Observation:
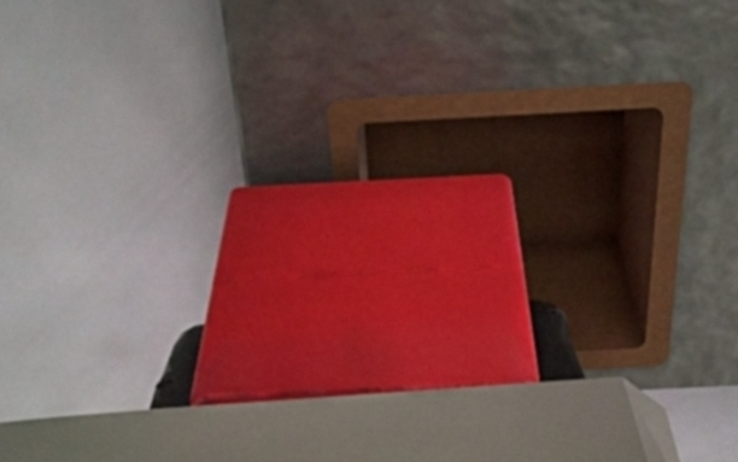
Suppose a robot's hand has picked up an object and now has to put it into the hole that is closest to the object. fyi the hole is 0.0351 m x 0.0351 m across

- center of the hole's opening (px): [509, 242]
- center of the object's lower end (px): [377, 295]
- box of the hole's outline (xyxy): [355, 106, 664, 360]
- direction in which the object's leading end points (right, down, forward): [0.01, -0.58, 0.81]
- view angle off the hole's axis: 35°
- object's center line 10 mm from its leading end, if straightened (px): [378, 348]
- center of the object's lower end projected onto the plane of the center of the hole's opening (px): [377, 257]
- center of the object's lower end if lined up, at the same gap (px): [514, 280]
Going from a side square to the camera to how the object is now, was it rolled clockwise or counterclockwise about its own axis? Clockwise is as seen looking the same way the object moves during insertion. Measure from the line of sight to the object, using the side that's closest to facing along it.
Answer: counterclockwise
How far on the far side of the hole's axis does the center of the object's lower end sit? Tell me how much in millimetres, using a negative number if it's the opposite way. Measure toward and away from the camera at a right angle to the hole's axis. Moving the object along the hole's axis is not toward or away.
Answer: 0.6
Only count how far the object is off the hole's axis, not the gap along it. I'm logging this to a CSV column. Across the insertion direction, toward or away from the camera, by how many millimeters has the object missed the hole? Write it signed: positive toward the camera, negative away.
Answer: -0.6
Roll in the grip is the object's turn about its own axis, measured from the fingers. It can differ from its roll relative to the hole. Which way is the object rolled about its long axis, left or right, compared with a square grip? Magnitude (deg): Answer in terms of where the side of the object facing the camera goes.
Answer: 2° right
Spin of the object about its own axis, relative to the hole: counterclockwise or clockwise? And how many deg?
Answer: 0°
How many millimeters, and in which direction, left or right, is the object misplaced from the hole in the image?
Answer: 16.2 mm, left
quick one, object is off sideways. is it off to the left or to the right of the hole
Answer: to the left
